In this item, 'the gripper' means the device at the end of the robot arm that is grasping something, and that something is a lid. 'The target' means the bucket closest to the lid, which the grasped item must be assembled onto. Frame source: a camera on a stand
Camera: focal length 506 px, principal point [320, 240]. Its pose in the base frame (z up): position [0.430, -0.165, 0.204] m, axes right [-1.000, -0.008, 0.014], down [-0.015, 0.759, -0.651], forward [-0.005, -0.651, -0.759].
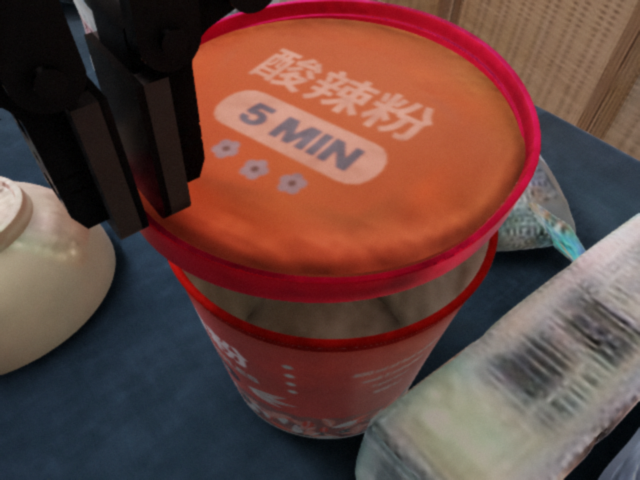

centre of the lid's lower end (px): [322, 140]
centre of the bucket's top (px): [329, 200]
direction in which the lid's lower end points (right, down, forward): [-0.03, 0.63, 0.77]
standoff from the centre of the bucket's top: 22.2 mm
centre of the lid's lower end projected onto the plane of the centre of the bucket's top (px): [321, 192]
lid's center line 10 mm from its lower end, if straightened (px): [322, 113]
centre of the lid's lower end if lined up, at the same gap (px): [331, 148]
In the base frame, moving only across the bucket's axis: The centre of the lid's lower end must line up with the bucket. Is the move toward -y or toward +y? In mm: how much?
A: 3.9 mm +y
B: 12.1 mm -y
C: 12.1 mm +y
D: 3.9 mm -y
A
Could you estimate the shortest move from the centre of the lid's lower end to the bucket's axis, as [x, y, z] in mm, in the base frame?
[-2.9, 3.9, 0.0]
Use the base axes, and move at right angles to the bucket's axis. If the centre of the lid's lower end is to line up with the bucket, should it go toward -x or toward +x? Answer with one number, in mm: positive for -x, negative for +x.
2.9
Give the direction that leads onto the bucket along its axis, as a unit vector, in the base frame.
[0.00, 0.00, -1.00]
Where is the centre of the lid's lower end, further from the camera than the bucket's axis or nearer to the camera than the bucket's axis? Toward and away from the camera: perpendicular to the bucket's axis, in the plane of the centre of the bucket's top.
further
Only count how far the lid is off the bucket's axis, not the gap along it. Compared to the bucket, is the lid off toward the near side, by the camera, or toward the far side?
Toward the far side, 3.9 mm.
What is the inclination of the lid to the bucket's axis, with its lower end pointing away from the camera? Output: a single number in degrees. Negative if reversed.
1
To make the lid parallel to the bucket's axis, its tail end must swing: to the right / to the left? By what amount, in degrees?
left, 1°
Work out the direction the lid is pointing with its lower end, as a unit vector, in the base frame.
[0.02, -0.02, -1.00]
